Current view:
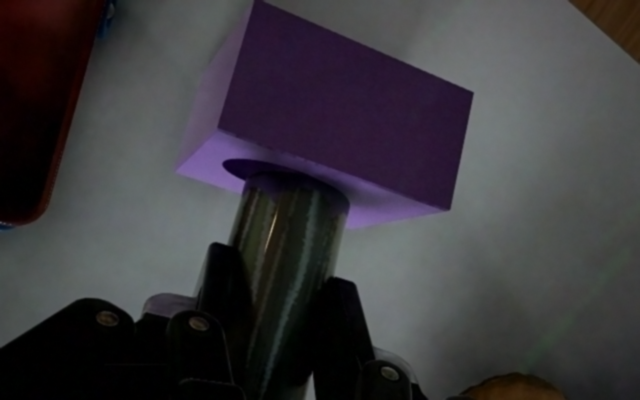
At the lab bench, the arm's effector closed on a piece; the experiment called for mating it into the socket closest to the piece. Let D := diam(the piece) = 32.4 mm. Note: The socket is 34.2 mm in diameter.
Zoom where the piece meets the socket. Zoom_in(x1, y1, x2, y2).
zoom_in(160, 70, 490, 400)
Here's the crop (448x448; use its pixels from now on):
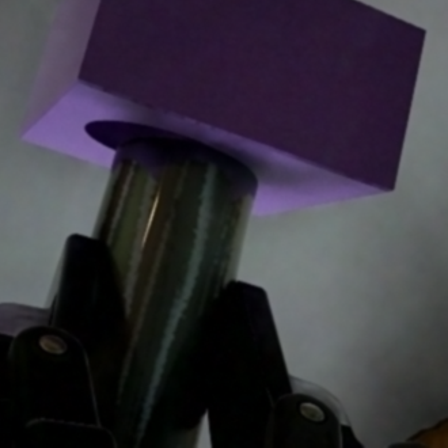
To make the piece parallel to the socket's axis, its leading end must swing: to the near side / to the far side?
near side
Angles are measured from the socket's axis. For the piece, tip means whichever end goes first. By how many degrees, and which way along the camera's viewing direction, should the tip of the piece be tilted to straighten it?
7° toward the camera
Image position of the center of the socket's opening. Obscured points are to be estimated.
[158, 148]
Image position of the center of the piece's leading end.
[187, 167]
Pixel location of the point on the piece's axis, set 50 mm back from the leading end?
[129, 390]
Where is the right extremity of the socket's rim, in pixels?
[232, 167]
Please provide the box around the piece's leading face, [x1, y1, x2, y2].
[117, 134, 258, 195]
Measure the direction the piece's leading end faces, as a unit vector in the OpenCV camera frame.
[0.23, -0.91, 0.34]
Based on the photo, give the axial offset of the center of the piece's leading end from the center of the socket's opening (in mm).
2.7 mm
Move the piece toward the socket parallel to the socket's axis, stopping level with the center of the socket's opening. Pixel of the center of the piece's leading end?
[190, 155]
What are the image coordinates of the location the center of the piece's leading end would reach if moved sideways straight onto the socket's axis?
[155, 159]
